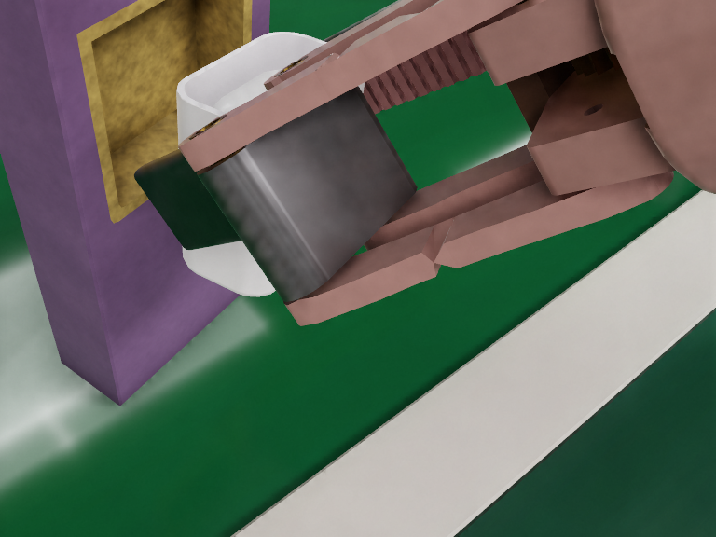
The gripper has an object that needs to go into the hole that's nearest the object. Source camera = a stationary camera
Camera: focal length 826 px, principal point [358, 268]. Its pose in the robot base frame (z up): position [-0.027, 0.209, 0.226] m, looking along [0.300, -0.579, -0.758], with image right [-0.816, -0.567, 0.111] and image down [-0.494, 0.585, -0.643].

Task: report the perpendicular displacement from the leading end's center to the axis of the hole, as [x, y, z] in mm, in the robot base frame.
[0.0, -4.6, 4.9]
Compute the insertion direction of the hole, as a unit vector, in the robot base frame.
[1.00, 0.00, 0.00]
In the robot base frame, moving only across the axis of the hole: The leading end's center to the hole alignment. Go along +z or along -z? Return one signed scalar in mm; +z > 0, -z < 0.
4.9
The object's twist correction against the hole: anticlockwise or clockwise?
The twist correction is anticlockwise.
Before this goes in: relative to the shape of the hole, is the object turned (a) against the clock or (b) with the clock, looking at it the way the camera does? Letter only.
b
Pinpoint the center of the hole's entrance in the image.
[179, 86]
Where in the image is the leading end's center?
[223, 143]
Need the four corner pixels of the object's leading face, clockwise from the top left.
[171, 84], [270, 30], [262, 188], [176, 255]
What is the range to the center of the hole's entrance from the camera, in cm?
21.0 cm
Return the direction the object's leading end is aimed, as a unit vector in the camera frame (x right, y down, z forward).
[-0.87, -0.39, 0.31]
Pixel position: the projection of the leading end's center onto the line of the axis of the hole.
[236, 118]
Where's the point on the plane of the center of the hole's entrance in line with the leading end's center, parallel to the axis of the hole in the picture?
[167, 111]
